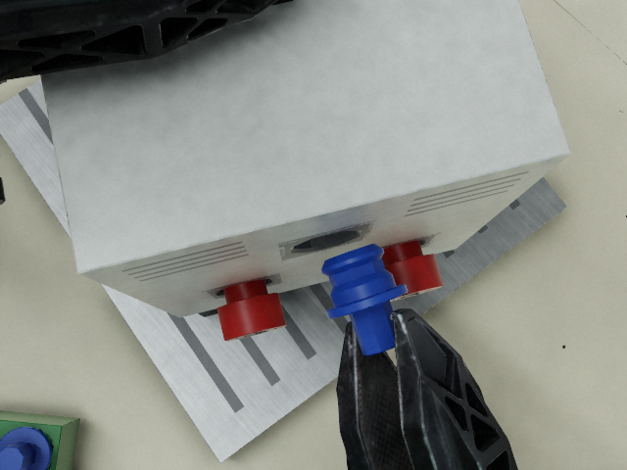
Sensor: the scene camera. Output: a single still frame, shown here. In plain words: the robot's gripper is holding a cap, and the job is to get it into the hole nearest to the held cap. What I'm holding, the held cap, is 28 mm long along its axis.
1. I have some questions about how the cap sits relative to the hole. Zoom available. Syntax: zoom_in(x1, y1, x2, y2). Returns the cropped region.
zoom_in(220, 170, 460, 410)
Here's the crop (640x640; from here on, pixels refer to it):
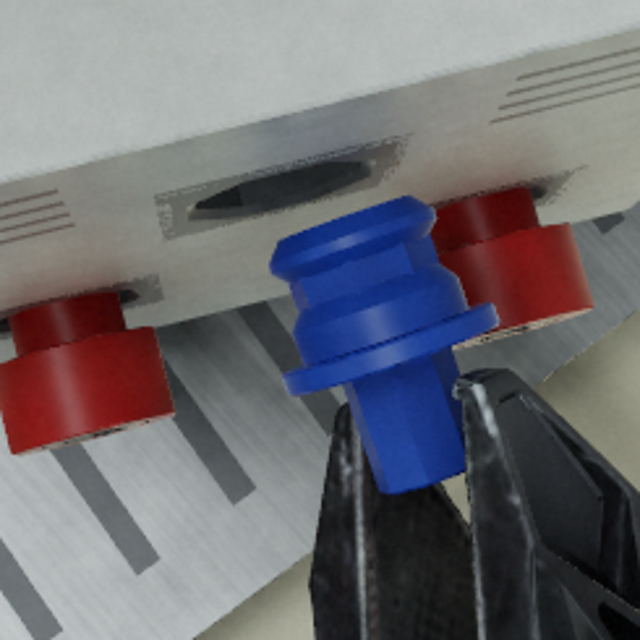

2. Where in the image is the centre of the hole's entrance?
[279, 188]

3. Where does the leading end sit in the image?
[344, 218]

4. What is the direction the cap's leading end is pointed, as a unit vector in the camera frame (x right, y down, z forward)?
[-0.33, -0.94, 0.07]

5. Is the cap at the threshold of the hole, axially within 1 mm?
No

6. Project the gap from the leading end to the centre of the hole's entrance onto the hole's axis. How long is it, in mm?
6.1 mm

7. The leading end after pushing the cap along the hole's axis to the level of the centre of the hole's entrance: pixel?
[329, 162]

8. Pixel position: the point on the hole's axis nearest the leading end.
[293, 242]

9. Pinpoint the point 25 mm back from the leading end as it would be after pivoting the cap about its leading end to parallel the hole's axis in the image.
[407, 455]

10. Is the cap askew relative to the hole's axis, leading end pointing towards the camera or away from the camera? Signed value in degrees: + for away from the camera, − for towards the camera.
-7

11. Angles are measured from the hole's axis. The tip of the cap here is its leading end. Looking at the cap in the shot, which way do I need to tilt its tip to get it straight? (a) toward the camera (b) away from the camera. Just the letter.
b

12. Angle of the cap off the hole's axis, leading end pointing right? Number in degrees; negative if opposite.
-5

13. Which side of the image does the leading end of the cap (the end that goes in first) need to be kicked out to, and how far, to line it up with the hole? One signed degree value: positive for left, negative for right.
-5°

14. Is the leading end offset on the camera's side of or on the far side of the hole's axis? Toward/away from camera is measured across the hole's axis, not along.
Camera's side
